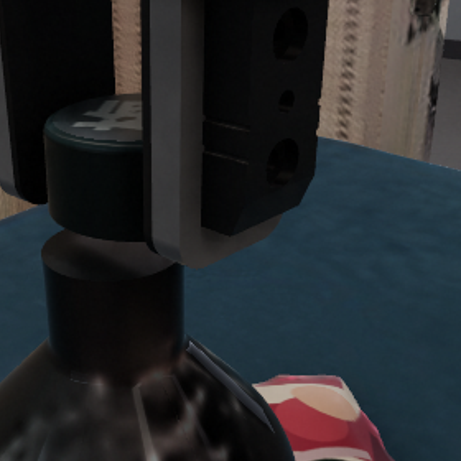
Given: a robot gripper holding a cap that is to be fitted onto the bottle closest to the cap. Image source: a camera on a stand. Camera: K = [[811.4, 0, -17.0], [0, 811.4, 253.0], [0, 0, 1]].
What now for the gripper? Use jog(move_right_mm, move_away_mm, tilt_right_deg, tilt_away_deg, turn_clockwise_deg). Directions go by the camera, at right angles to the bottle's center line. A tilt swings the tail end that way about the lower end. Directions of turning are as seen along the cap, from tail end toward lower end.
jog(-5.1, 2.4, -1, -1, 0)
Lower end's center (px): (140, 205)
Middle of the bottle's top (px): (111, 247)
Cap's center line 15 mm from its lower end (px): (139, 114)
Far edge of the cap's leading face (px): (137, 174)
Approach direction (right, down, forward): [0.12, 0.90, 0.43]
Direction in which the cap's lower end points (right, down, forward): [0.09, 0.90, 0.42]
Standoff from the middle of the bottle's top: 8.6 mm
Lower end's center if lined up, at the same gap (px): (108, 201)
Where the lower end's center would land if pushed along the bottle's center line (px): (142, 252)
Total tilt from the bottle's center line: 2 degrees
